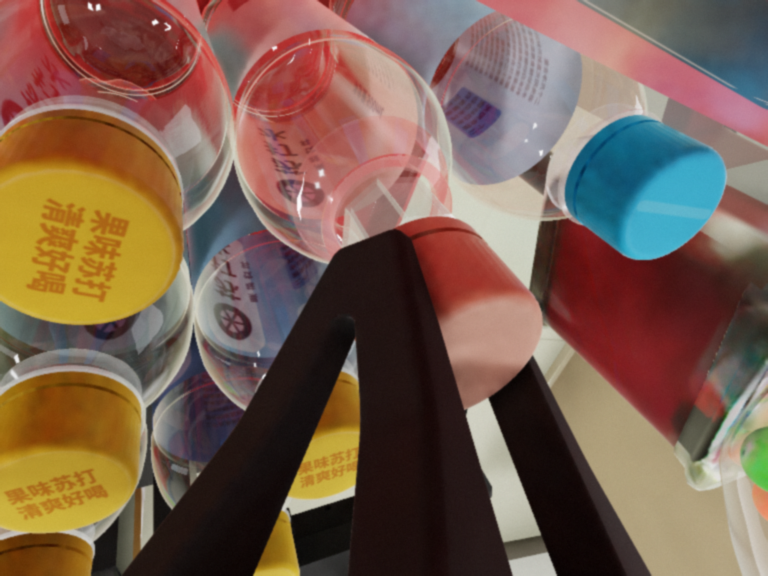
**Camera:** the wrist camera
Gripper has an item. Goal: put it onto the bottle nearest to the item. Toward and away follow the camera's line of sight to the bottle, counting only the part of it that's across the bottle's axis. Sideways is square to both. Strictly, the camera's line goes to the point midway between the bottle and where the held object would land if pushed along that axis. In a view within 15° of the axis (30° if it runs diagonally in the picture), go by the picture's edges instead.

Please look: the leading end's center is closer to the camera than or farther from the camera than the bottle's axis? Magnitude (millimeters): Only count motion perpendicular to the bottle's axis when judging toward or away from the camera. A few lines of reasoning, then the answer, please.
Leading end at (415, 284), bottle at (420, 265)
Gap along the axis ≈ 7.9 mm
Pushed straight on, it lands at (400, 261)
Its miss has a component of 14.1 px closer to the camera
Scale that way ≈ 3.74 px/mm
Offset = 14.1 / 3.74 = 3.8 mm
=> closer, 3.8 mm
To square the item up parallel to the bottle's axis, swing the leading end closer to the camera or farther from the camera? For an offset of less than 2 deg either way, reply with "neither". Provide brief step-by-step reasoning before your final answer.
If it were straight, the item would be seen about 44° from end-on
It's seen about 48° from end-on
Its back end leans 48 - 44 = 4° farther from the camera, so its leading end points closer to the camera
=> farther
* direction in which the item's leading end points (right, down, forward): [-0.38, -0.62, 0.68]
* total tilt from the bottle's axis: 5 deg
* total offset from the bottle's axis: 4.8 mm
